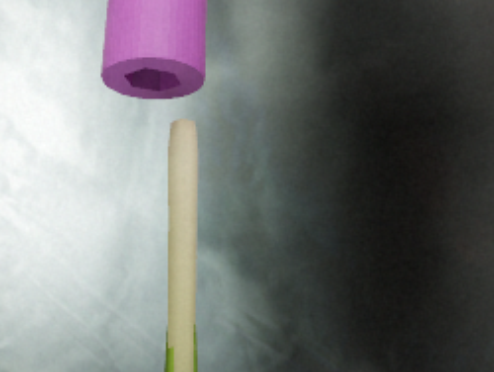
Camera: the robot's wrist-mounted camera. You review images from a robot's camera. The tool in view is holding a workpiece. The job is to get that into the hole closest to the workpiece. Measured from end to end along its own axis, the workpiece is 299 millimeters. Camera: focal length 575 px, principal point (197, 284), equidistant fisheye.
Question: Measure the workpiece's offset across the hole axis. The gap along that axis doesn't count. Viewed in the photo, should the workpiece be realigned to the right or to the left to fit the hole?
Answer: Left
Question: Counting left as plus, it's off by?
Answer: -7 mm
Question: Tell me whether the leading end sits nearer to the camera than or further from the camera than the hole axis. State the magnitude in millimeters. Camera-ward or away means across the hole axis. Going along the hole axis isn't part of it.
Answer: 10 mm further
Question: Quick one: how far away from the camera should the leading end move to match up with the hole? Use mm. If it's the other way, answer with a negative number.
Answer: -10
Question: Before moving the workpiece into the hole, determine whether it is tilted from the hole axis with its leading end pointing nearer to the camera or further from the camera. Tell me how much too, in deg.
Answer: 8° further
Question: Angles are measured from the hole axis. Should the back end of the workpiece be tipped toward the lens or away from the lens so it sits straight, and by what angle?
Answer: Away from the lens, 8°
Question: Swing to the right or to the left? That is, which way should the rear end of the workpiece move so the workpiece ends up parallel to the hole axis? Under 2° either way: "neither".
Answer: neither
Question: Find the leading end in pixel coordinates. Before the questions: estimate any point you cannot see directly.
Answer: (183, 119)
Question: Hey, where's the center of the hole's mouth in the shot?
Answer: (152, 80)
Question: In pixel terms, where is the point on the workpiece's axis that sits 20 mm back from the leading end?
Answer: (182, 202)
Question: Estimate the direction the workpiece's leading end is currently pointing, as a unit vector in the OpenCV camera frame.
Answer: [0.00, -0.98, 0.22]
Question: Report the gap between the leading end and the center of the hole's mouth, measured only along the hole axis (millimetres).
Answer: 5
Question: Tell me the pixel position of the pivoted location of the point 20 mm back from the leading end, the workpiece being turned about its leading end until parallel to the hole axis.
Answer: (180, 206)
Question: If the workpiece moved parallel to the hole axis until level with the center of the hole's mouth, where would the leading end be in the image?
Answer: (184, 98)
